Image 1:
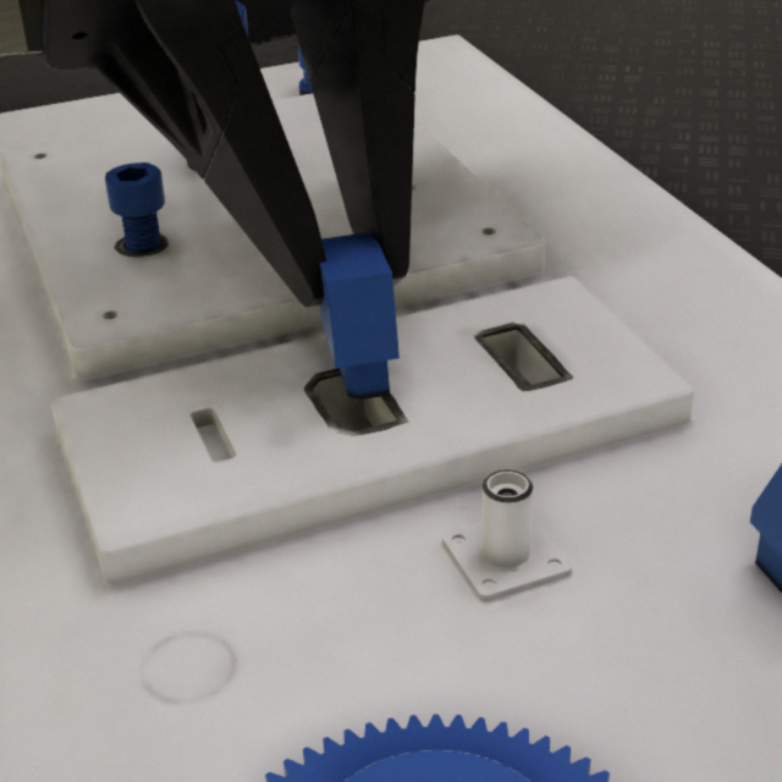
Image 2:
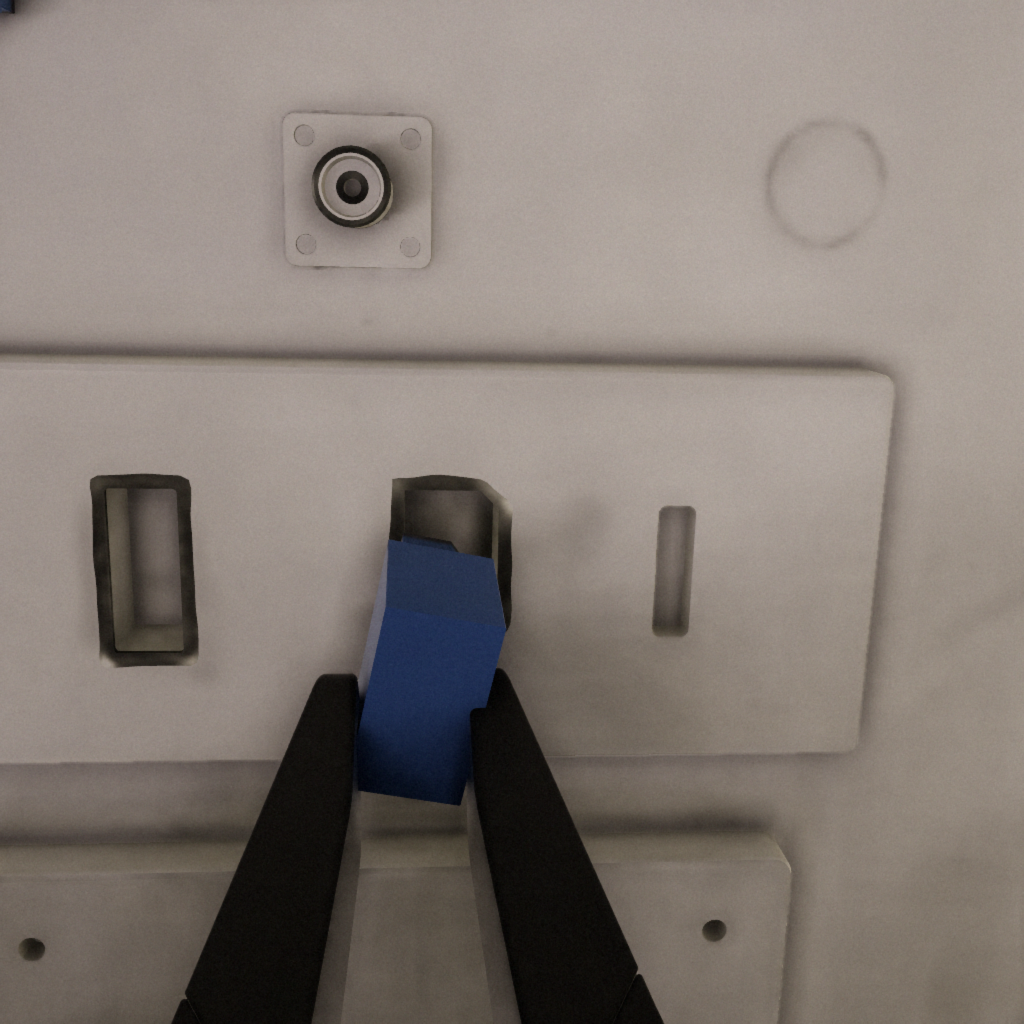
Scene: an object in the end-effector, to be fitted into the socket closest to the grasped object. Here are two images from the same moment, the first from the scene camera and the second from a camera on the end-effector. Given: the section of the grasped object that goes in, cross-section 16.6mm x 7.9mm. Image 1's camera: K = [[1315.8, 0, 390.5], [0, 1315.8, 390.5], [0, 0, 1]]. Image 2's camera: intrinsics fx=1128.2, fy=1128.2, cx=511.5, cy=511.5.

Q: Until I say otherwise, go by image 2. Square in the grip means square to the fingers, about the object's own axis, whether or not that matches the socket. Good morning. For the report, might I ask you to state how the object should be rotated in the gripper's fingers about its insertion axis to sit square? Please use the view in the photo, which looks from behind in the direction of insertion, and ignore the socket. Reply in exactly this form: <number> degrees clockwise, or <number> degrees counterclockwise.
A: 12 degrees counterclockwise

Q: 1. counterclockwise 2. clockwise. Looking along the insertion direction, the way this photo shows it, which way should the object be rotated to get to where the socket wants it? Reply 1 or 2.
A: 1

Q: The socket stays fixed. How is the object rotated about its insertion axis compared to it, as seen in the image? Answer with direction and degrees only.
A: clockwise 11 degrees

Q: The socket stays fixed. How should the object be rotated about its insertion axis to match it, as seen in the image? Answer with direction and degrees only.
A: counterclockwise 11 degrees

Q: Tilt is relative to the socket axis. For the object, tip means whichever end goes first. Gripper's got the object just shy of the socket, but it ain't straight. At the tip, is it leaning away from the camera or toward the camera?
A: Toward

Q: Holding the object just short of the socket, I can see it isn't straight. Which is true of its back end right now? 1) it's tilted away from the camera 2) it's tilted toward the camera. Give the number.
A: 1

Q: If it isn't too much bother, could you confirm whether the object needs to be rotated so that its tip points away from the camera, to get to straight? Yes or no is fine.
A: Yes

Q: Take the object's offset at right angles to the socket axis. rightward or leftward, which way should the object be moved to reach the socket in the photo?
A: rightward

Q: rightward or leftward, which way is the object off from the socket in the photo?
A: leftward

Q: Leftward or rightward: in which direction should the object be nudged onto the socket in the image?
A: Rightward

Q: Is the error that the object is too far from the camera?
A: Yes

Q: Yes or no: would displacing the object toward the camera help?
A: Yes

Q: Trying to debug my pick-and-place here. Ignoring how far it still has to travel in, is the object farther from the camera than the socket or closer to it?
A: Farther
